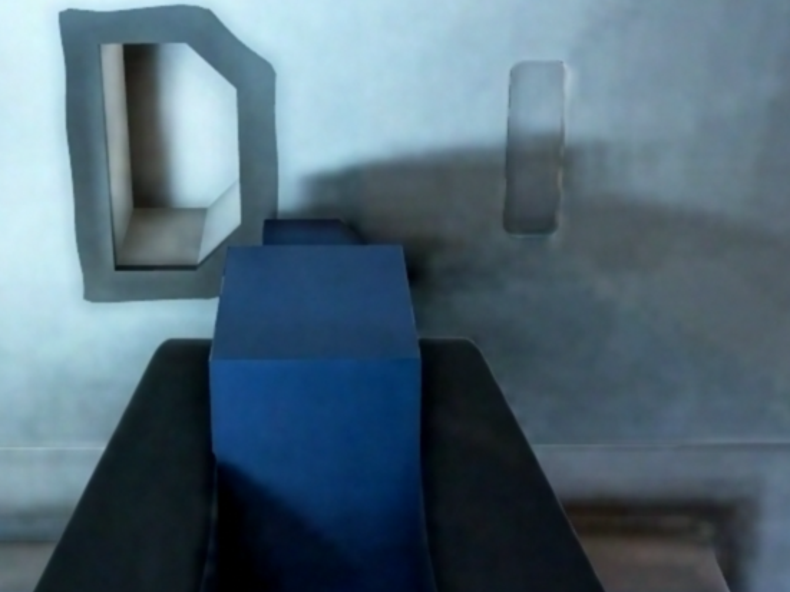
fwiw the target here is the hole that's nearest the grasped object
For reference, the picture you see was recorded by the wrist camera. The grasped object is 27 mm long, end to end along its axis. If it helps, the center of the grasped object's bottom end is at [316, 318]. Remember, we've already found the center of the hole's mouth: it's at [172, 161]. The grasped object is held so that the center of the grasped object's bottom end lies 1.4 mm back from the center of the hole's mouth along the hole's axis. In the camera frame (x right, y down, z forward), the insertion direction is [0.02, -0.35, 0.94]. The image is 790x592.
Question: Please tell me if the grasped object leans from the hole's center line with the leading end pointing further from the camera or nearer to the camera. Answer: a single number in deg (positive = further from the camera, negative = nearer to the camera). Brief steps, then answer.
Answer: If it were straight, the grasped object would be seen about 30° from end-on
It's seen about 26° from end-on
Its rear end leans 30 - 26 = 4° nearer to the camera, so its leading end points further from the camera
Final answer: 4
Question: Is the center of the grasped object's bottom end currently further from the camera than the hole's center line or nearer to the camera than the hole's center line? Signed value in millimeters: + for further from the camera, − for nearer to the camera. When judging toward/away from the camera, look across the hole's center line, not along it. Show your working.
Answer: Leading end at [316, 318], hole at [172, 161]
Gap along the axis ≈ 1.4 mm
Pushed straight in, it lands at [315, 310]
Its miss has a component of 134.0 px further from the camera
Scale that way ≈ 11.77 px/mm
Offset = 134.0 / 11.77 = 11.4 mm
Final answer: 11.4
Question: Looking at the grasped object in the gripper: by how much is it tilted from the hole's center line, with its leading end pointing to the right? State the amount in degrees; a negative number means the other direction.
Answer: 1
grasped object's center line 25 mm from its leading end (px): [316, 507]
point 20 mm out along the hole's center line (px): [140, 289]
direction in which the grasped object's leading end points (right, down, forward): [0.02, -0.29, 0.96]
